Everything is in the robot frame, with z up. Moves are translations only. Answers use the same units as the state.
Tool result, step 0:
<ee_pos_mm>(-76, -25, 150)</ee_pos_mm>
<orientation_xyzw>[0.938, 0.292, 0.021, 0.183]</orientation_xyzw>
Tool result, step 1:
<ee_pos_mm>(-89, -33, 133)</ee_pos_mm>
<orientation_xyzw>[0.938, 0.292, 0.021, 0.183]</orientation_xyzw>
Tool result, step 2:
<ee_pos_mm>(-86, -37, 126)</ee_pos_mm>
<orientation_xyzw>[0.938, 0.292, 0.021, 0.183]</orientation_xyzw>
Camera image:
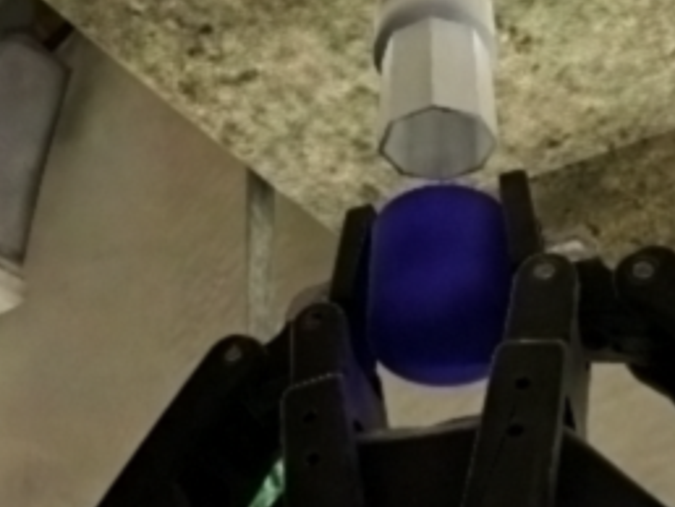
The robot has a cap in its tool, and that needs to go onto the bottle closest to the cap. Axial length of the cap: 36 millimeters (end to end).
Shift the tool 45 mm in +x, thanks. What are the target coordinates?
(-41, -37, 126)
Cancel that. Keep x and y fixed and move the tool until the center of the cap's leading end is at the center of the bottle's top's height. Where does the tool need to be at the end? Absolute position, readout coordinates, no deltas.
(-86, -37, 109)
